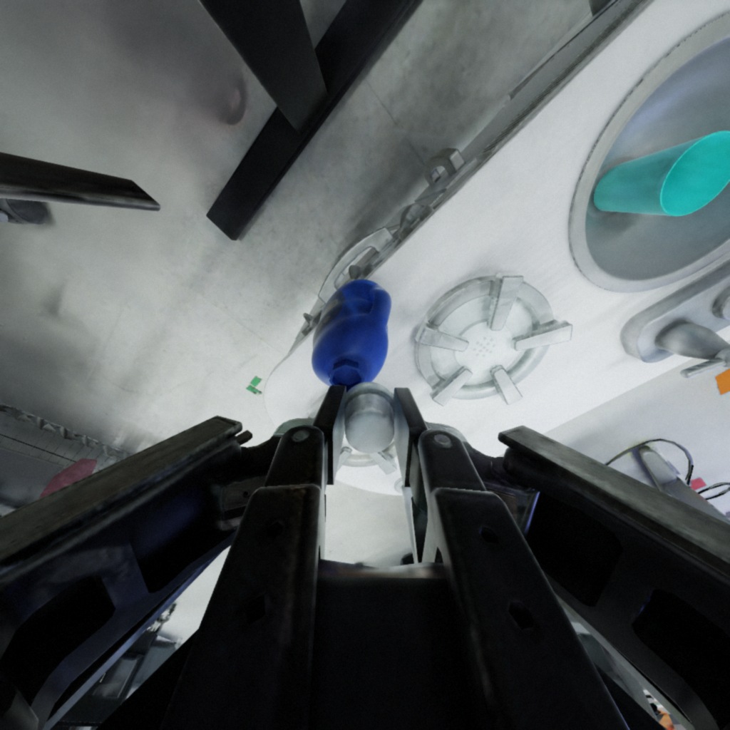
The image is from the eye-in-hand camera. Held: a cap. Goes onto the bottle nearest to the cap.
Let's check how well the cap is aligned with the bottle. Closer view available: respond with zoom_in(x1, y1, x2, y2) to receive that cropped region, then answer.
zoom_in(280, 340, 430, 490)
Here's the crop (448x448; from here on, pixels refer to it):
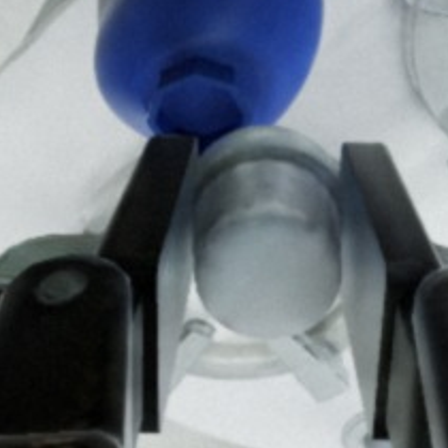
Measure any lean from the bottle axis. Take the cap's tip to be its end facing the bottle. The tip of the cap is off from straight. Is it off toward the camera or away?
away
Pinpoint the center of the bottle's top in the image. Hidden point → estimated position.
(199, 120)
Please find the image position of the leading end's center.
(265, 196)
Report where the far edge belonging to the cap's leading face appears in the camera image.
(262, 265)
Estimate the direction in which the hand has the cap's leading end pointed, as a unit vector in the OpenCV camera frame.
[0.00, -0.29, 0.96]
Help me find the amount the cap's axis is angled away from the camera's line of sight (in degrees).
26
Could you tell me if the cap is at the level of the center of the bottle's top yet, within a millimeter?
No
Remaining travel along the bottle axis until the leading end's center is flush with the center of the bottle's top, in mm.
22.4 mm
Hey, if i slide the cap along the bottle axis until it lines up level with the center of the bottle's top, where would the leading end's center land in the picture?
(261, 116)
